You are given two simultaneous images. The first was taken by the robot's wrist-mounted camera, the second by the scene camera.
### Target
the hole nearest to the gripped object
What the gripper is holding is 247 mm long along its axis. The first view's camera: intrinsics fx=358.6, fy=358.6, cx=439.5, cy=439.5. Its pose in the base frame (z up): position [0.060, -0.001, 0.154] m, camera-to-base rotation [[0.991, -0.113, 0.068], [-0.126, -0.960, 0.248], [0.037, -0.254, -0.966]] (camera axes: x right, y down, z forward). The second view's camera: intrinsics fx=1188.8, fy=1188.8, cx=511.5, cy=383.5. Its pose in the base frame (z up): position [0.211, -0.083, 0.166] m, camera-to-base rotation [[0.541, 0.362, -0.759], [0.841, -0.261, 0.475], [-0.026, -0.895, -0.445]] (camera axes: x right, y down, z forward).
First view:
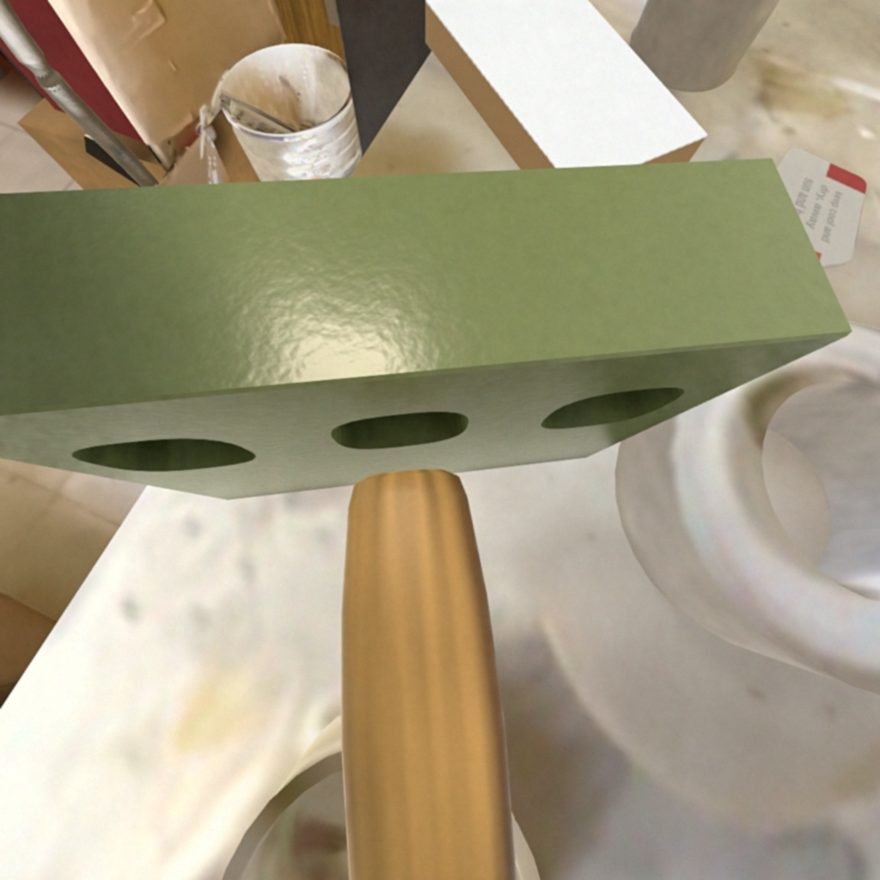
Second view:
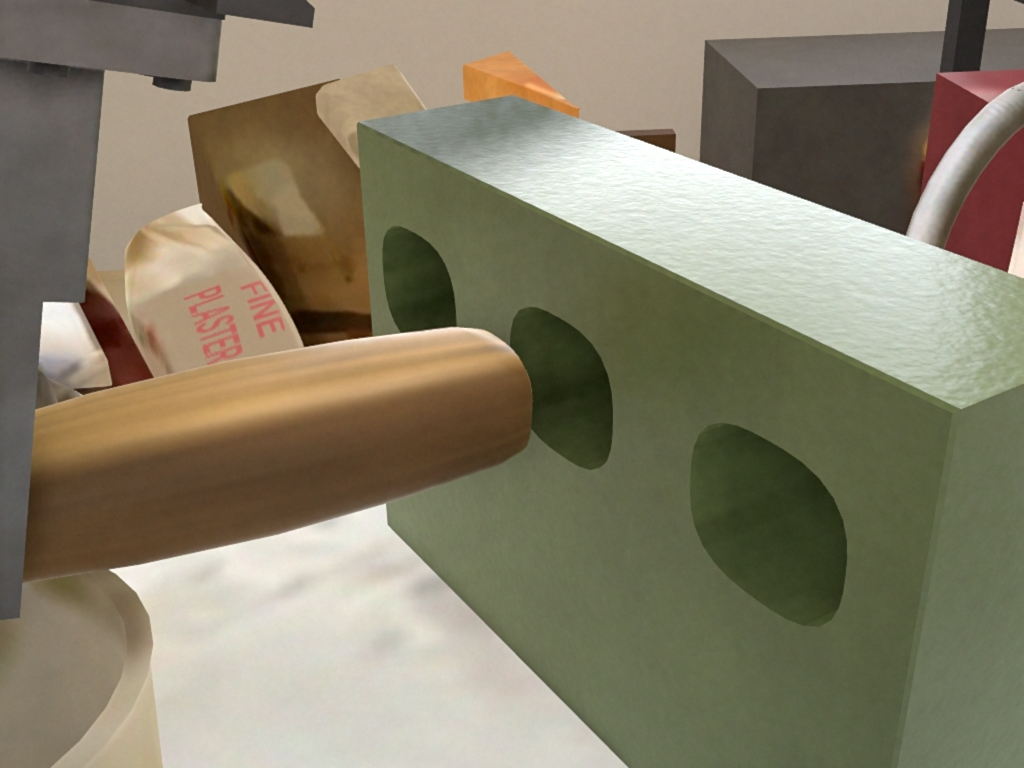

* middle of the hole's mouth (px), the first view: (401, 432)
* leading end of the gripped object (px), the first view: (407, 478)
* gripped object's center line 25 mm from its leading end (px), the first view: (416, 601)
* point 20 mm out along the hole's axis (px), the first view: (410, 518)
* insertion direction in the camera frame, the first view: [-0.13, -0.96, 0.25]
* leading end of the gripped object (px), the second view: (504, 388)
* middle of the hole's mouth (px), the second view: (558, 387)
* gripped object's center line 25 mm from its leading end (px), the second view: (368, 419)
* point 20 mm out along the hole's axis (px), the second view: (460, 418)
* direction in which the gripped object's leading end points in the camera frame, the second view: [0.86, -0.20, 0.47]
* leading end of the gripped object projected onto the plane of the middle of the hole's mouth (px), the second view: (559, 371)
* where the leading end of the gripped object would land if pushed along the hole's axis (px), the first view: (402, 428)

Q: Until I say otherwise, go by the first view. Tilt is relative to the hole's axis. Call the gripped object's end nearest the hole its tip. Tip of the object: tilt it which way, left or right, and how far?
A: 2.0° to the left

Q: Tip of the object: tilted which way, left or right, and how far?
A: 2.0° to the right

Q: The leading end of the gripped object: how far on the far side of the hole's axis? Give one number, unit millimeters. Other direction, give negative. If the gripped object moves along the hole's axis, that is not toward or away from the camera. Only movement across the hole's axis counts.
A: -3.3

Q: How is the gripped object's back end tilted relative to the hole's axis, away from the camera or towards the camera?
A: towards

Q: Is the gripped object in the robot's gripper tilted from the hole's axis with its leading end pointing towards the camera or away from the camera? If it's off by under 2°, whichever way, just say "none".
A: away
